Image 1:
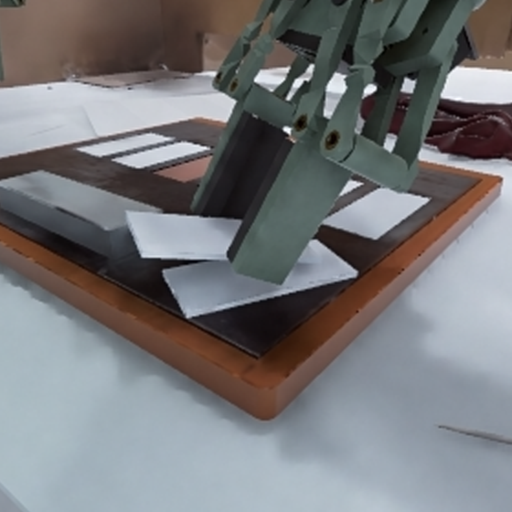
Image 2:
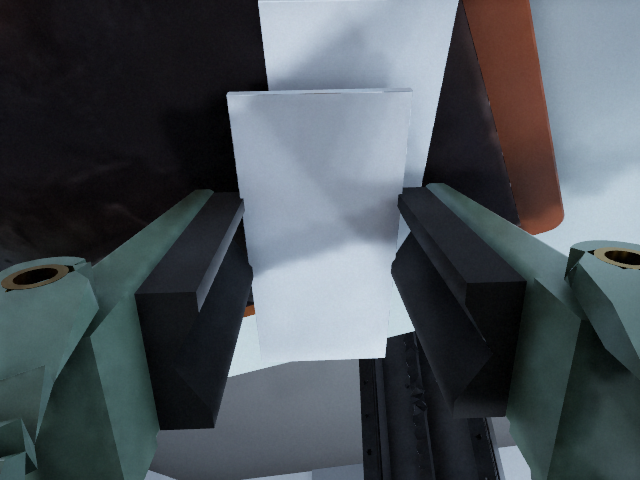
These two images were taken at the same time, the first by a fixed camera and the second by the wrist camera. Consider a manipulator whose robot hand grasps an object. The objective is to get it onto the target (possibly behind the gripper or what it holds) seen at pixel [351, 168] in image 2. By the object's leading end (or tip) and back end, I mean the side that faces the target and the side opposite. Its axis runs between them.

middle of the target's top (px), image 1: [260, 270]
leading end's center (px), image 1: [224, 240]
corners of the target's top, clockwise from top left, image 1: [161, 269], [316, 238], [358, 271], [185, 313]
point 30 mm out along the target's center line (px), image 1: [261, 204]
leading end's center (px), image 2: [321, 248]
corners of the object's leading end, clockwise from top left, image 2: [227, 91], [410, 87], [383, 351], [262, 356]
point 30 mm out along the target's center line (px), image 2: [355, 268]
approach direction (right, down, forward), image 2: [0.02, -0.75, 0.66]
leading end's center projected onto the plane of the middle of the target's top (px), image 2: [322, 207]
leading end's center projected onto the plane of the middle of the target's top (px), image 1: [225, 269]
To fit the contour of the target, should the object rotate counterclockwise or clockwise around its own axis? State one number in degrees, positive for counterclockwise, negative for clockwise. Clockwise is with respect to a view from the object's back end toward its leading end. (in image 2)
1
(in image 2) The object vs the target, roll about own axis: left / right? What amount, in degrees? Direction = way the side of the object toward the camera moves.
right, 1°
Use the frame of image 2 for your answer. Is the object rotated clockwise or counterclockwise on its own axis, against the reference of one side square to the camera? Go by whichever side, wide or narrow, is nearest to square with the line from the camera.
clockwise
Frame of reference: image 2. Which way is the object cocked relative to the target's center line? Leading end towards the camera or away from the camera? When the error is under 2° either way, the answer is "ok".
away
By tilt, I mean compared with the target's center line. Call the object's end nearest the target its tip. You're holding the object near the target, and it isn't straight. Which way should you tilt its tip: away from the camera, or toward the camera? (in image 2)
toward
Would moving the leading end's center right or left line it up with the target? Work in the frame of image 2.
right
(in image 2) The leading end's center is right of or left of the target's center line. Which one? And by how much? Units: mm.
left, 7.1 mm
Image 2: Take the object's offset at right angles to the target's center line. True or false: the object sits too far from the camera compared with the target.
True
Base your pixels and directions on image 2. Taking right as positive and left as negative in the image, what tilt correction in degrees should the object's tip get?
4°
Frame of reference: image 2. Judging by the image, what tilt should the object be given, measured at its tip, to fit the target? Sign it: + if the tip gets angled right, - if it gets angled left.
4°
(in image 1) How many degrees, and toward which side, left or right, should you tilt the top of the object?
14 degrees, left
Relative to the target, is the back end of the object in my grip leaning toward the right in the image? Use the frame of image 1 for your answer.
Yes
